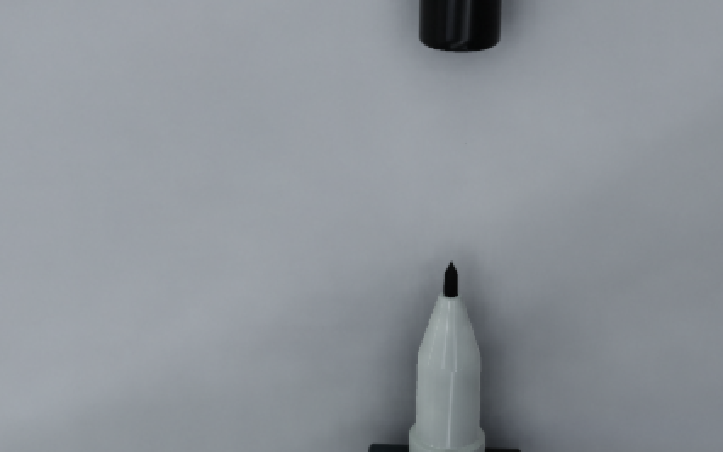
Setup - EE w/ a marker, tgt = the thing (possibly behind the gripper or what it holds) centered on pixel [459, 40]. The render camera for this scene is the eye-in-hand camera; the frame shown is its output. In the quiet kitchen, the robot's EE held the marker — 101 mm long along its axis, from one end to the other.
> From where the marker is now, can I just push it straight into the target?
No. Swing the marker's tail end 7° farther from the camera, pivoting on its leading end. Then guide it straight in.
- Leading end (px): (451,259)
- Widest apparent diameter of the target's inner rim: 71 px
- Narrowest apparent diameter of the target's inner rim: 20 px
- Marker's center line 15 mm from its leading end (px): (448,362)
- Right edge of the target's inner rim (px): (494,41)
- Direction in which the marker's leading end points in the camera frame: [-0.01, -0.97, -0.24]
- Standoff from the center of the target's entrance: 30 mm
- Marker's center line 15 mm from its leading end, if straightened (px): (448,355)
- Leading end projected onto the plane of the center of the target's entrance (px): (457,40)
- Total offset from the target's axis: 0 mm
